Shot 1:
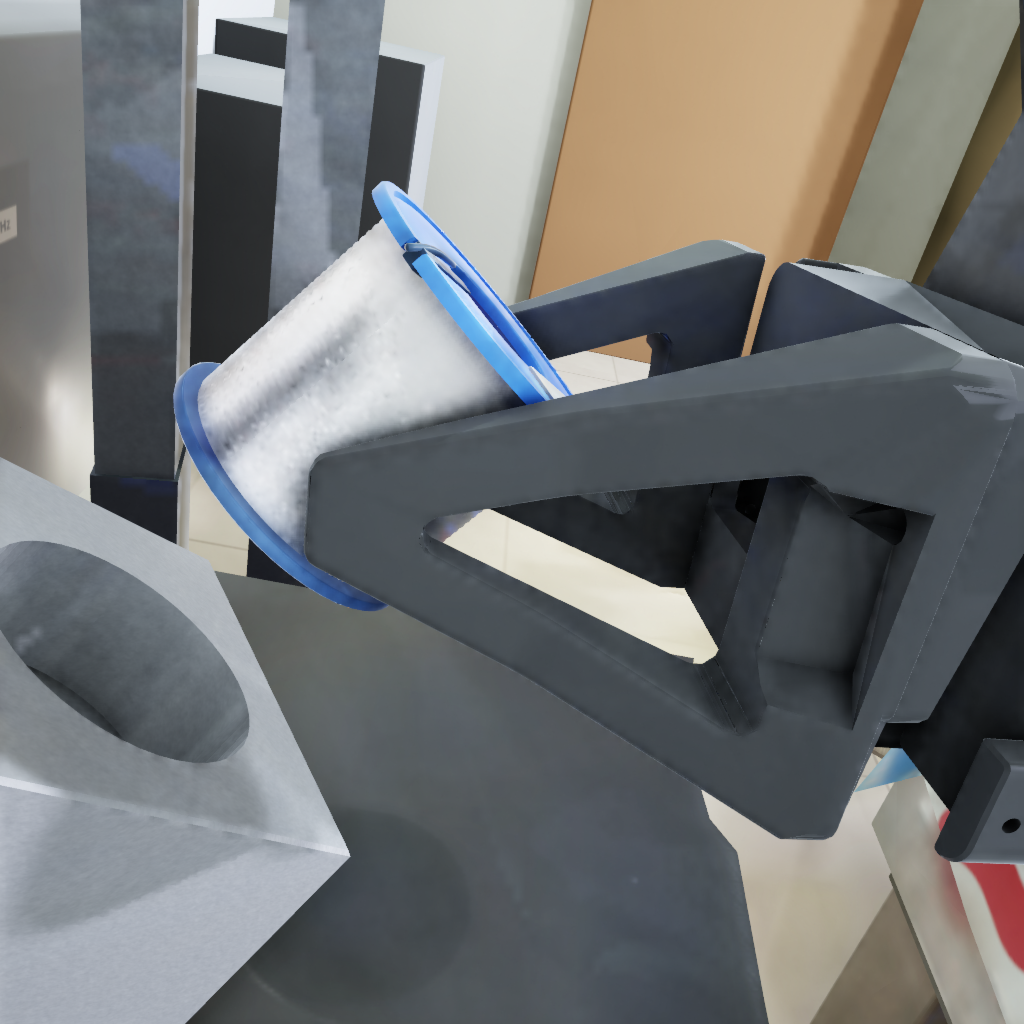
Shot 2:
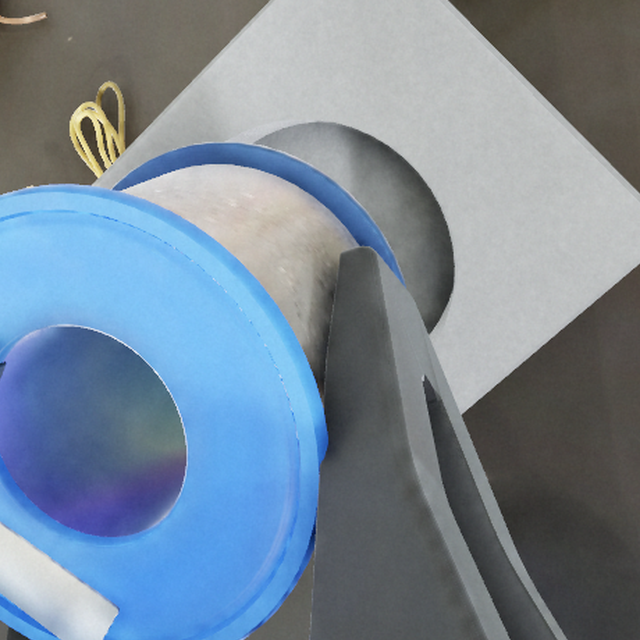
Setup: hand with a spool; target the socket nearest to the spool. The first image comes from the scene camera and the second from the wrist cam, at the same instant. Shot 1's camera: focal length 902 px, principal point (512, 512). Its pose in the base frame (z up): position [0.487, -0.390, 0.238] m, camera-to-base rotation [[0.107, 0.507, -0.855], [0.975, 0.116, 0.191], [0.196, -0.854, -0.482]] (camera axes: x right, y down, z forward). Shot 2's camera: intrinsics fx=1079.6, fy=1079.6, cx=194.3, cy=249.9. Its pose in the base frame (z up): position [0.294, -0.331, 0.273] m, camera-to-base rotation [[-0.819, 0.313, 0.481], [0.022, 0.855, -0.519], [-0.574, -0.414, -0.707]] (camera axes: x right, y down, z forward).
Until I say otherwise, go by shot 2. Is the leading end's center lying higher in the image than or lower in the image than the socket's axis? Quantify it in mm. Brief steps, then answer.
Leading end at (233, 320), socket at (300, 269)
Gap along the axis ≈ 38.2 mm
Pushed straight in, it lands at (284, 282)
Its miss has a component of 13.4 px down in the image
Scale that way ≈ 6.03 px/mm
Offset = 13.4 / 6.03 = 2.2 mm
So: lower, 2.2 mm
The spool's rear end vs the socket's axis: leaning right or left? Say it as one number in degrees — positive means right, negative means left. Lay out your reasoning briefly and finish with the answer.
Leading end at (233, 320)
30 mm back along its center line: (131, 398)
If it were straight, that would be at (171, 367)
The difference has a component of 41.8 px left
At about 9.13 px/mm, that's 41.8 / 9.13 = 4.6 mm
Its rear end leans asin(4.6 / 30) = 9° that way, so its leading end points right
So: -9
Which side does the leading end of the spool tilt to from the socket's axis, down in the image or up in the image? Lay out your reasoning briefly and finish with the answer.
Leading end at (233, 320)
30 mm back along its center line: (131, 398)
If it were straight, that would be at (171, 367)
The difference has a component of 35.0 px down in the image
At about 9.34 px/mm, that's 35.0 / 9.34 = 3.7 mm
Its rear end leans asin(3.7 / 30) = 7° that way, so its leading end points up in the image
So: up
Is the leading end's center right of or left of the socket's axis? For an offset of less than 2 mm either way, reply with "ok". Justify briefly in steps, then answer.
Leading end at (233, 320), socket at (300, 269)
Gap along the axis ≈ 38.2 mm
Pushed straight in, it lands at (284, 282)
Its miss has a component of 16.7 px left
Scale that way ≈ 6.03 px/mm
Offset = 16.7 / 6.03 = 2.8 mm
So: left
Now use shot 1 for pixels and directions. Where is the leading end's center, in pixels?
(294, 488)
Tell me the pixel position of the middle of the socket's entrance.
(129, 646)
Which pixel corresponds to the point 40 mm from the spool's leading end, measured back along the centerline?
(490, 323)
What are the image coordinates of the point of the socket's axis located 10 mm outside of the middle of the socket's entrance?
(170, 602)
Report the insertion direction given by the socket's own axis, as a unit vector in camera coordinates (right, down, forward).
[-0.69, 0.72, 0.07]
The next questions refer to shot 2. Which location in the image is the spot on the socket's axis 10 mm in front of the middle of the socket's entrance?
(290, 277)
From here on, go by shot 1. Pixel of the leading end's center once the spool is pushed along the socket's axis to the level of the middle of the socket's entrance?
(132, 660)
